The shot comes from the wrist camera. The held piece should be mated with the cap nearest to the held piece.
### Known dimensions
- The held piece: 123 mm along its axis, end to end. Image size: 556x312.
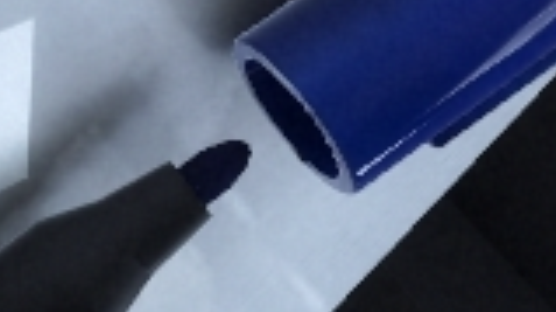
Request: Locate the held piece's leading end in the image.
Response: (249, 144)
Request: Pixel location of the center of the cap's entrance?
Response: (290, 118)
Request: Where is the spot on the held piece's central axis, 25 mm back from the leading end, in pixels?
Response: (44, 297)
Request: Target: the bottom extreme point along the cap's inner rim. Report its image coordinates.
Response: (336, 178)
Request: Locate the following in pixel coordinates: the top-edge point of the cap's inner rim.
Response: (245, 59)
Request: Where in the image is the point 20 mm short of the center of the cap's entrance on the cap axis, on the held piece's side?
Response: (114, 243)
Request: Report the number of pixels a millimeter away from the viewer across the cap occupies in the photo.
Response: 2.5
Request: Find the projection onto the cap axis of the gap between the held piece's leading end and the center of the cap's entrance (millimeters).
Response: 3.9 mm
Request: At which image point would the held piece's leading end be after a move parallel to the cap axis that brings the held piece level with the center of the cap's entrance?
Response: (282, 120)
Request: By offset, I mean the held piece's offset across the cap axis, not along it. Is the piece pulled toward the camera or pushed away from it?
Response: pushed
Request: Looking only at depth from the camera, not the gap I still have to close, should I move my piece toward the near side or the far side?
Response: Toward the near side.
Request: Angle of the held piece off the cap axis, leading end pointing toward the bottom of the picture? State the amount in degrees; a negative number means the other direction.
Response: -1
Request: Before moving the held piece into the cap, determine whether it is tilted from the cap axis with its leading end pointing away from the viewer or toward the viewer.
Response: Toward
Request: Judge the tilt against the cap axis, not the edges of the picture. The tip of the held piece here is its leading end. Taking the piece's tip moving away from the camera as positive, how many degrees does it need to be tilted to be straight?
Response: 4°
